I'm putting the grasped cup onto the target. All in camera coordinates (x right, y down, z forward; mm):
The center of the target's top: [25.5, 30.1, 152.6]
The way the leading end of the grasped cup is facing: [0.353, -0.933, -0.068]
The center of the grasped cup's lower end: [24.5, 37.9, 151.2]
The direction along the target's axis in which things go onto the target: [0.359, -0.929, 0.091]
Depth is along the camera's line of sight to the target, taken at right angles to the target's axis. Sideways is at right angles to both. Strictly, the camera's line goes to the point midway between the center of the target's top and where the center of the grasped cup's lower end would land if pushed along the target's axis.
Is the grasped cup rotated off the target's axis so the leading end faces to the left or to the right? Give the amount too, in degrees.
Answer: 2° right
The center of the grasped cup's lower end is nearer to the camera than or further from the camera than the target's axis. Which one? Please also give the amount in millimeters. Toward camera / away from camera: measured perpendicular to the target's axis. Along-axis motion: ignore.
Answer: 0.3 mm nearer
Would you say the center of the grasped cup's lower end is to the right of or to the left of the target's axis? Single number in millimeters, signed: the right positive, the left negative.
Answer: 2.0
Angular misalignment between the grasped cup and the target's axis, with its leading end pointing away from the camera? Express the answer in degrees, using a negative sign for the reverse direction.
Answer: -9
